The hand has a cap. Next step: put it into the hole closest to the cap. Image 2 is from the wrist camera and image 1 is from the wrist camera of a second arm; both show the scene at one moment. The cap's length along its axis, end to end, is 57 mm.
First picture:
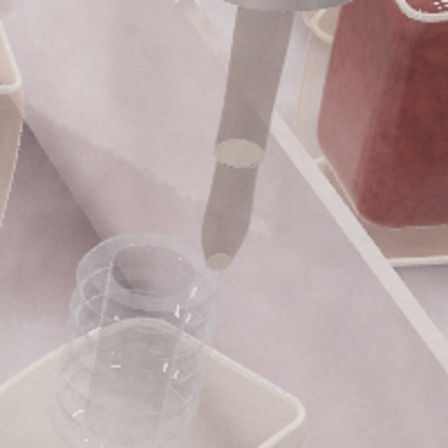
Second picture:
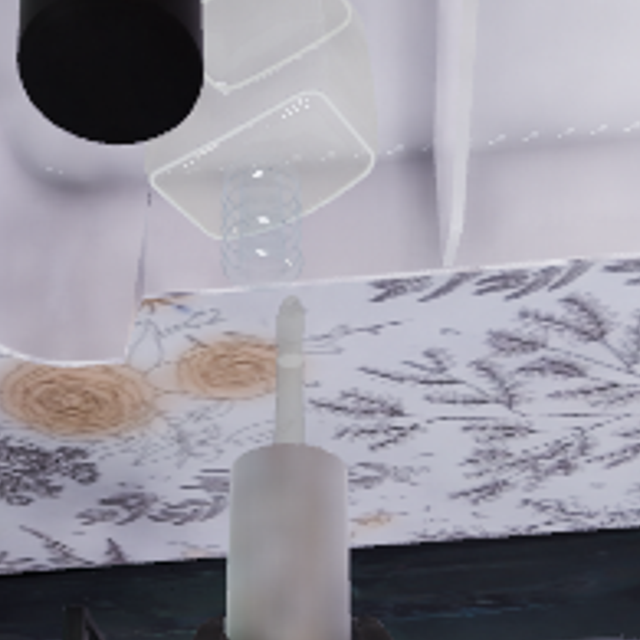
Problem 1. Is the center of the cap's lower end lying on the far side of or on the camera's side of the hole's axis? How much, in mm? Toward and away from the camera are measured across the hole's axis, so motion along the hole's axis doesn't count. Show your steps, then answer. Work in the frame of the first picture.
The first picture: leading end at [218, 261], hole at [152, 271]
The second picture: leading end at [290, 299], hole at [262, 270]
Let g be the gap along the axis, d the offset away from the first picture's camera, and s the offset to the right in the first picture
s ≈ 4.8 mm
In the first picture it looks 1.5 mm out along the axis: 0.8 g + 0.6 d - 0.01 s = 1.5
In the second picture it looks 4.1 mm out along the axis: 0.8 g - 0.55 d + 0.24 s = 4.1
Solving: g = 2.8 mm, d = -1.2 mm
Answer: Camera's side, 1.2 mm
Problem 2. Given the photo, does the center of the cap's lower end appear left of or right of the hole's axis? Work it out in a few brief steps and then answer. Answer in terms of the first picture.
Leading end at [218, 261], hole at [152, 271]
Gap along the axis ≈ 2.8 mm
Pushed straight in, it lands at [212, 290]
Its miss has a component of 62.6 px right
Scale that way ≈ 13.11 px/mm
Offset = 62.6 / 13.11 = 4.8 mm
Answer: Right
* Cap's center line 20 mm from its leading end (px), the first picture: [261, 38]
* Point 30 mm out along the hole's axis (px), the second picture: [265, 462]
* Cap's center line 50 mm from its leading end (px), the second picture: [287, 635]
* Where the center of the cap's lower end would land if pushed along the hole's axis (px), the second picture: [290, 283]
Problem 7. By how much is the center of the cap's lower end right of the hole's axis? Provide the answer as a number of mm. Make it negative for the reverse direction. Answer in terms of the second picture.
3.8
